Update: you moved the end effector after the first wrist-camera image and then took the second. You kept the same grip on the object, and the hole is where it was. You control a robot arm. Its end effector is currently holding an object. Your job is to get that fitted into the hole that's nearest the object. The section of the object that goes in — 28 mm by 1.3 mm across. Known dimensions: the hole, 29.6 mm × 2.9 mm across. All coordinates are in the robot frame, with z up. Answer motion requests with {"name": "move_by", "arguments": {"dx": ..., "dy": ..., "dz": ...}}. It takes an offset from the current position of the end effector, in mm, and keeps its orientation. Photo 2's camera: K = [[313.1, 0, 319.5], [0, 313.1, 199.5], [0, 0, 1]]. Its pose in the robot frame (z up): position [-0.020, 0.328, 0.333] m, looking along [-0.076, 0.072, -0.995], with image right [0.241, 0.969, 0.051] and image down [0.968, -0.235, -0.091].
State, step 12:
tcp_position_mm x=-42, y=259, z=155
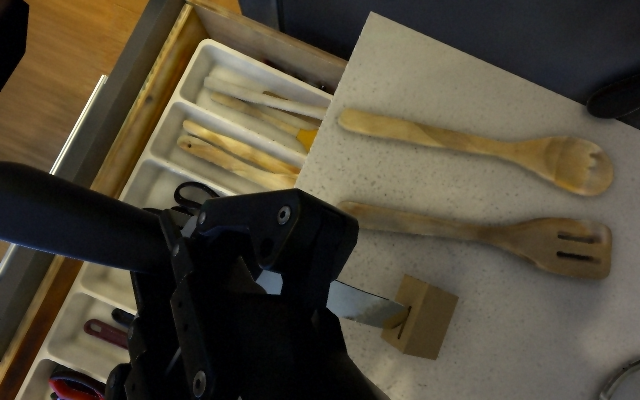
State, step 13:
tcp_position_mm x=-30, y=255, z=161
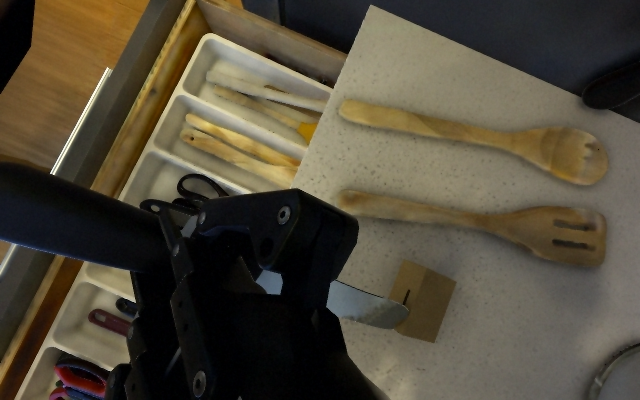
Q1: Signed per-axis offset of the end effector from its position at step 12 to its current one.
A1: x=12, y=-4, z=6

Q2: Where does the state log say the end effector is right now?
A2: x=-30, y=255, z=161
